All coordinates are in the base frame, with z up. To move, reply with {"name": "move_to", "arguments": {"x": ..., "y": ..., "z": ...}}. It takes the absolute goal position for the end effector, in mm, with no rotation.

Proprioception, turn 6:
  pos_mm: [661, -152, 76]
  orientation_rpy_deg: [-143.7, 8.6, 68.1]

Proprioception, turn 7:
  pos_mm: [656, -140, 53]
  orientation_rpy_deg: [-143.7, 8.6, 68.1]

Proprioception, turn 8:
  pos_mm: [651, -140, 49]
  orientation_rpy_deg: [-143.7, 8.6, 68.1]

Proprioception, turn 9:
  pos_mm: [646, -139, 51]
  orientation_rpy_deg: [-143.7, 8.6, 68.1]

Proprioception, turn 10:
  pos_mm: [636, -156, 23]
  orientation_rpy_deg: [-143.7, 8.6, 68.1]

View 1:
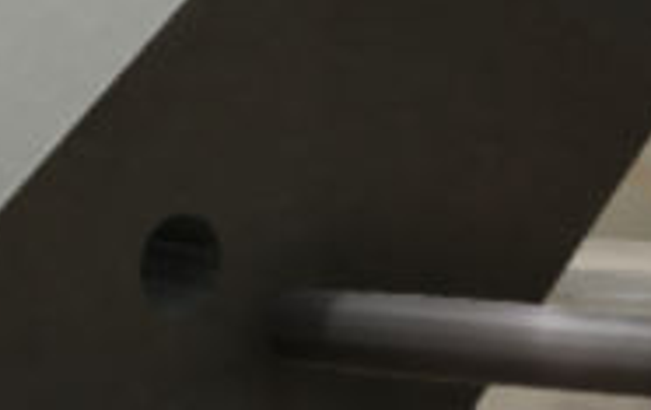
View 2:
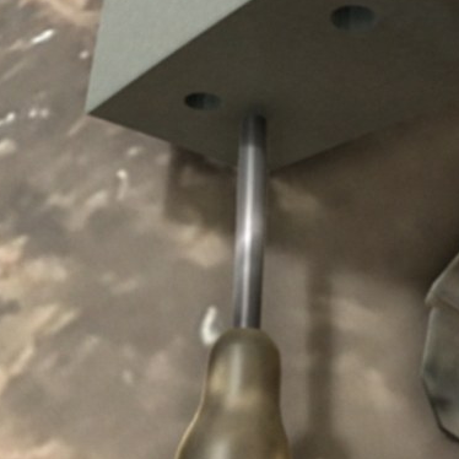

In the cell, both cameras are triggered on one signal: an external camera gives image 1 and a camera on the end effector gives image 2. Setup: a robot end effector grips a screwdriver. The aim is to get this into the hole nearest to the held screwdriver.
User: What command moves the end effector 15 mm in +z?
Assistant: {"name": "move_to", "arguments": {"x": 636, "y": -156, "z": 38}}

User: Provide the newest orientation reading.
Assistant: [-143.7, 8.6, 68.1]

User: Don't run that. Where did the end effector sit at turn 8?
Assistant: [651, -140, 49]
